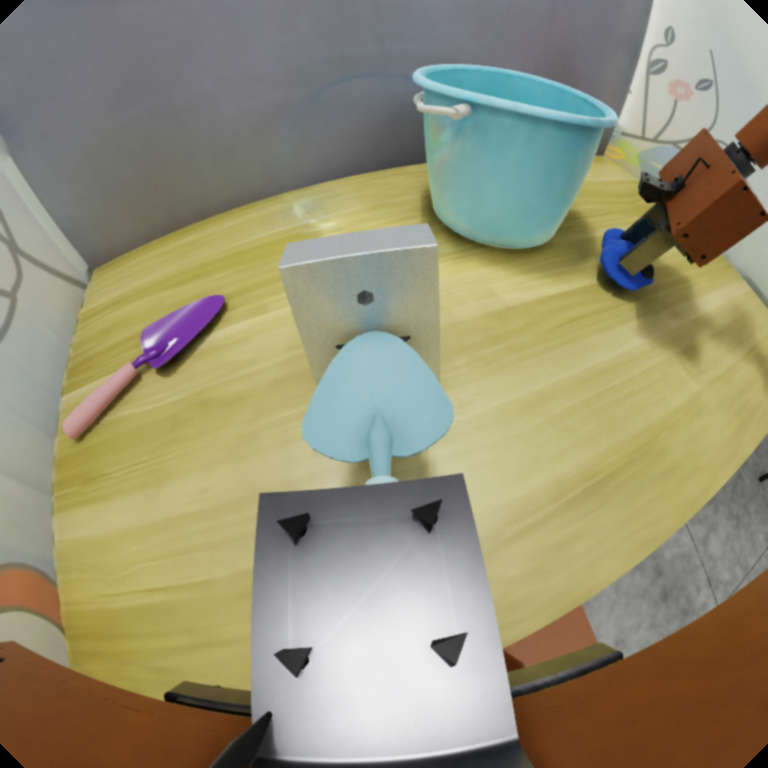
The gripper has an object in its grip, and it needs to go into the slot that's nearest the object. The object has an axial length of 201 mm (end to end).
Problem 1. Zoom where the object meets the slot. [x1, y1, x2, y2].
[230, 290, 520, 580]
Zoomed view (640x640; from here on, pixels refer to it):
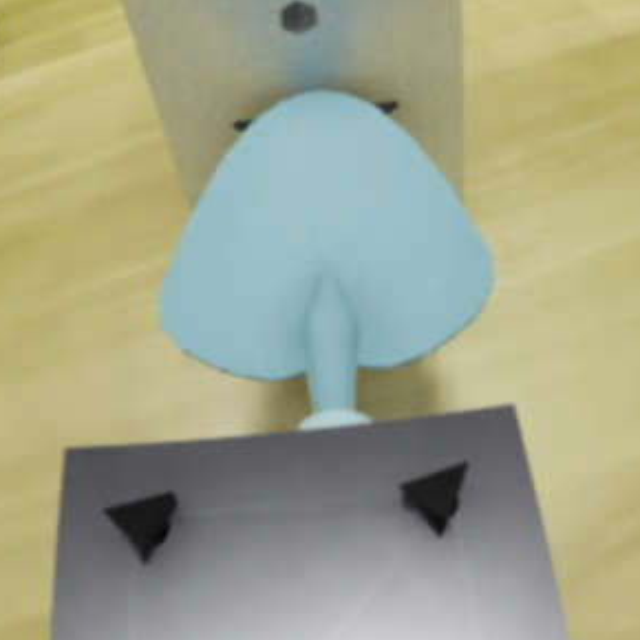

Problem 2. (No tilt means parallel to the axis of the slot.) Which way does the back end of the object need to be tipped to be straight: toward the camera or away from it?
The back end needs to be tipped toward the camera.

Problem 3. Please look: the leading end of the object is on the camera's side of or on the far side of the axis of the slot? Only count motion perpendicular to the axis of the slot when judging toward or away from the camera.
camera's side

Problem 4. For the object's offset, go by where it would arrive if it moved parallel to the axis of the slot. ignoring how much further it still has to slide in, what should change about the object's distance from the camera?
make it farther

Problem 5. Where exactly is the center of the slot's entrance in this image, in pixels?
(316, 125)

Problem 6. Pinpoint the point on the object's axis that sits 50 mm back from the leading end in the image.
(323, 228)

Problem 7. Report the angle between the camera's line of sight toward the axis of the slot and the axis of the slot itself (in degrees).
40°

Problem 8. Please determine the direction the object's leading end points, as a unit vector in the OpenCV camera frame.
[-0.07, -0.73, 0.68]

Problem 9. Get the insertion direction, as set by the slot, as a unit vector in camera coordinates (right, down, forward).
[-0.06, -0.72, 0.70]

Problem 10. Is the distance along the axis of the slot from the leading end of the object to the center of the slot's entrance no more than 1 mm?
yes

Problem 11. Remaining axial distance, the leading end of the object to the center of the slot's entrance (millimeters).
0.3 mm

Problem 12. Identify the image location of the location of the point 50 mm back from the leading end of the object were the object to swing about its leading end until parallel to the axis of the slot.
(321, 224)

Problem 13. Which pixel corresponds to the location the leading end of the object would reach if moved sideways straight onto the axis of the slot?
(316, 126)

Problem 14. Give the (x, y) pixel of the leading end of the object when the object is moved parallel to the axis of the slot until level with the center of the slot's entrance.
(312, 92)
